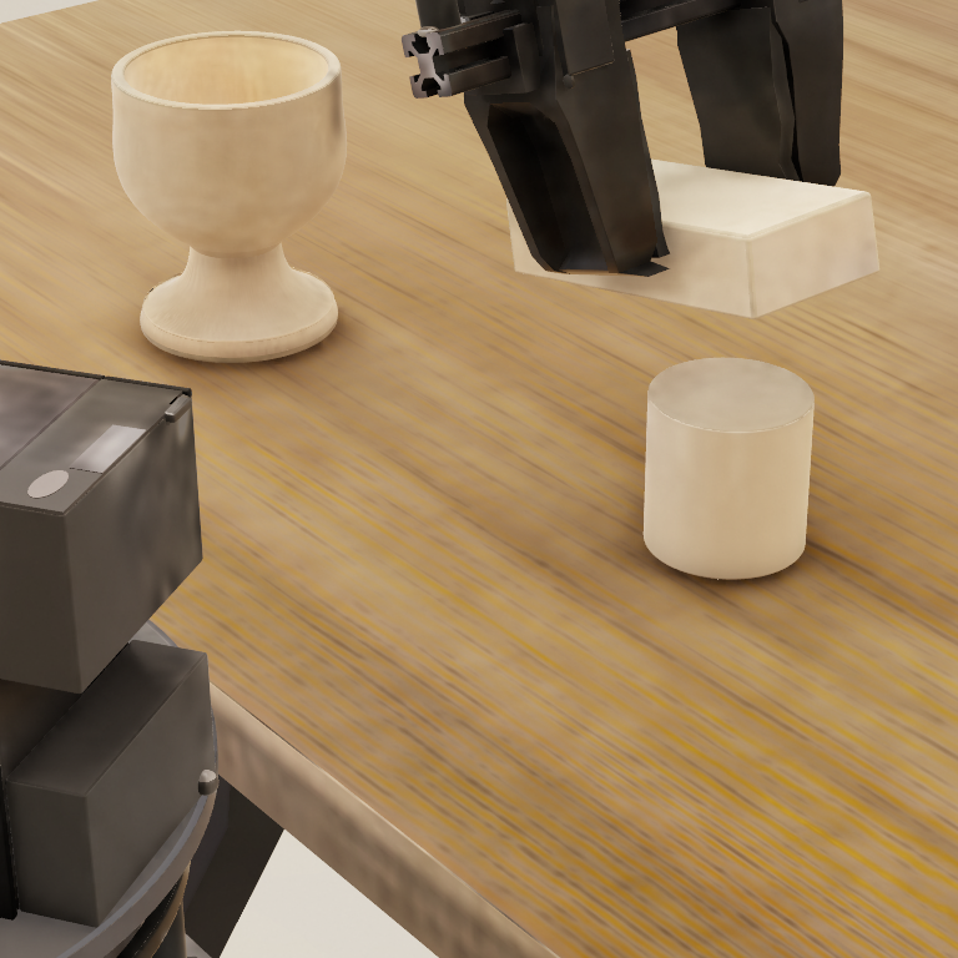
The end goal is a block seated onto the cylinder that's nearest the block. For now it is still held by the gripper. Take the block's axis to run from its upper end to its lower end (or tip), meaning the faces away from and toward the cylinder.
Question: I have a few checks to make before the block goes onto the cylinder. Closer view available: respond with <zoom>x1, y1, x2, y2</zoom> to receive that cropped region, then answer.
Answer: <zoom>378, 70, 958, 650</zoom>
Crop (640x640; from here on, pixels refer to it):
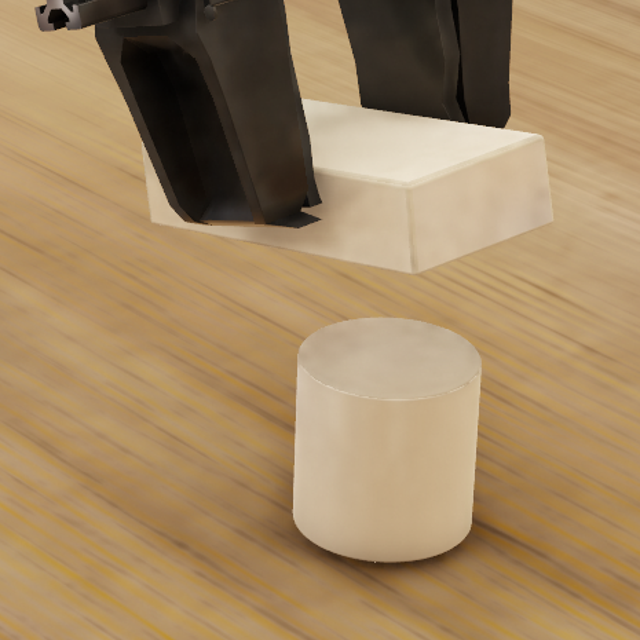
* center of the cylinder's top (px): (389, 356)
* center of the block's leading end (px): (346, 223)
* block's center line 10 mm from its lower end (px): (340, 162)
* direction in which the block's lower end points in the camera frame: [0.12, 0.93, 0.34]
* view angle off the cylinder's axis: 64°
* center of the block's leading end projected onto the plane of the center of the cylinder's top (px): (342, 336)
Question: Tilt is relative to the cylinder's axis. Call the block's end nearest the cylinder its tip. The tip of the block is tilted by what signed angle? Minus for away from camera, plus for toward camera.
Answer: +7°
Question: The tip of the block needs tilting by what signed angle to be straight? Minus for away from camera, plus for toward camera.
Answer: -7°
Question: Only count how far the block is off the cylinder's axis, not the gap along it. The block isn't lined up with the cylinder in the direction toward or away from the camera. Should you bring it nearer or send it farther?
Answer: Nearer
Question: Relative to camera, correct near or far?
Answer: Near
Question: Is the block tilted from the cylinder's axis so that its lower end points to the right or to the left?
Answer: right
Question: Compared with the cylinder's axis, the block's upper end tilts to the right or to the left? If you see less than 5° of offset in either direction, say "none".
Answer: left
